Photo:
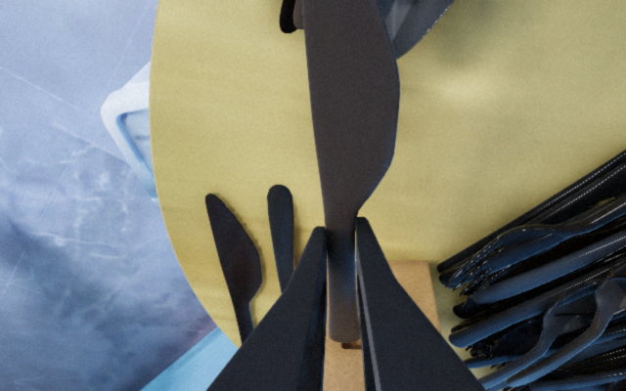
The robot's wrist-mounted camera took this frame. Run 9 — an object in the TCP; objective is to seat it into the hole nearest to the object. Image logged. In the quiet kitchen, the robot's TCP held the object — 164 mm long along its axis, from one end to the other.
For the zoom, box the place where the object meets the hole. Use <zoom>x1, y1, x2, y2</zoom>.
<zoom>290, 250, 430, 390</zoom>
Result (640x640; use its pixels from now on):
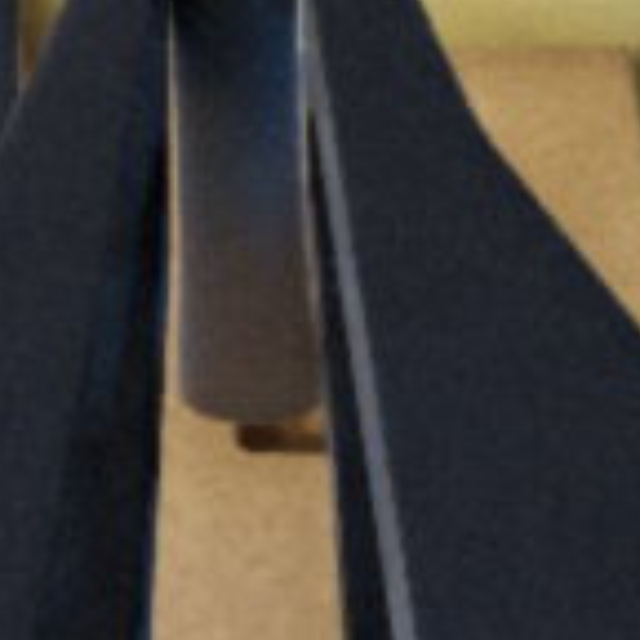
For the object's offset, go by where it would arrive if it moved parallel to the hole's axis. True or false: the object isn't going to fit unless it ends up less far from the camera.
False
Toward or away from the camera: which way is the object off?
Toward the camera
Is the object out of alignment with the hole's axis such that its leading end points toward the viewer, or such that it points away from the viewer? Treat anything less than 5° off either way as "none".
none
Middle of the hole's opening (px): [308, 430]
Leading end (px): [253, 403]
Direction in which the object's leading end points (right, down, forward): [0.07, 0.69, 0.72]
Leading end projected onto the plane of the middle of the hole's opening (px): [254, 449]
